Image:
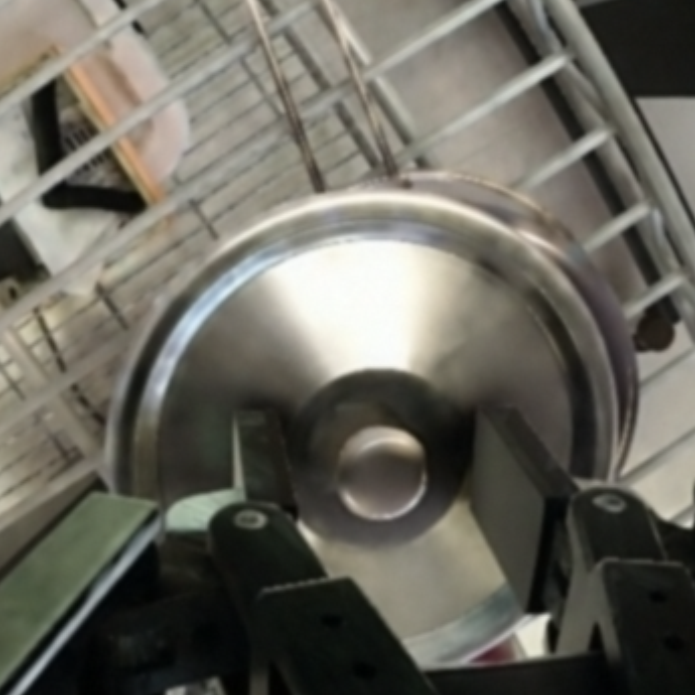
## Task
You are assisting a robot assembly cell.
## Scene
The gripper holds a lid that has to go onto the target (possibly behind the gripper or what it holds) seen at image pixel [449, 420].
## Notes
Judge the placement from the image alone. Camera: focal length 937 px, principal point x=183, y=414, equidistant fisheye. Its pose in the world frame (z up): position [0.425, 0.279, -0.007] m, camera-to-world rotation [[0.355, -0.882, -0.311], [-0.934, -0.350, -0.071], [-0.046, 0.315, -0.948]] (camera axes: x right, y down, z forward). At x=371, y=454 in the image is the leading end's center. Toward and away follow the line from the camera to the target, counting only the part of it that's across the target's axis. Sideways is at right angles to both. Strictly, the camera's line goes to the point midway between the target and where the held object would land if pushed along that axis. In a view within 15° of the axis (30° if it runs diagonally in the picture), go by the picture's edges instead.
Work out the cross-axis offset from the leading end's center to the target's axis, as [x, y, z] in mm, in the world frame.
[8.8, -16.0, 0.0]
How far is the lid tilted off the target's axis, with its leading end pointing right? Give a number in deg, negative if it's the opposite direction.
-3
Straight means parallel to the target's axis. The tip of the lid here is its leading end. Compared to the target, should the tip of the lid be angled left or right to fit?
Right.
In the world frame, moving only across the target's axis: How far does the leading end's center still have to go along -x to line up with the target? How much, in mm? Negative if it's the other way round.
-8.8
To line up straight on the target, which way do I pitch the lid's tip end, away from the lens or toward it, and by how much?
Toward the lens, 2°
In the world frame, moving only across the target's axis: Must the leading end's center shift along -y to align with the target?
Yes
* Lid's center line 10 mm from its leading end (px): x=381, y=471
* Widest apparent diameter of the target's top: 406 px
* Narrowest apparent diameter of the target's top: 374 px
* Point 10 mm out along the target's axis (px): x=461, y=437
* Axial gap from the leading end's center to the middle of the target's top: 13.0 mm
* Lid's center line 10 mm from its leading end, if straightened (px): x=379, y=474
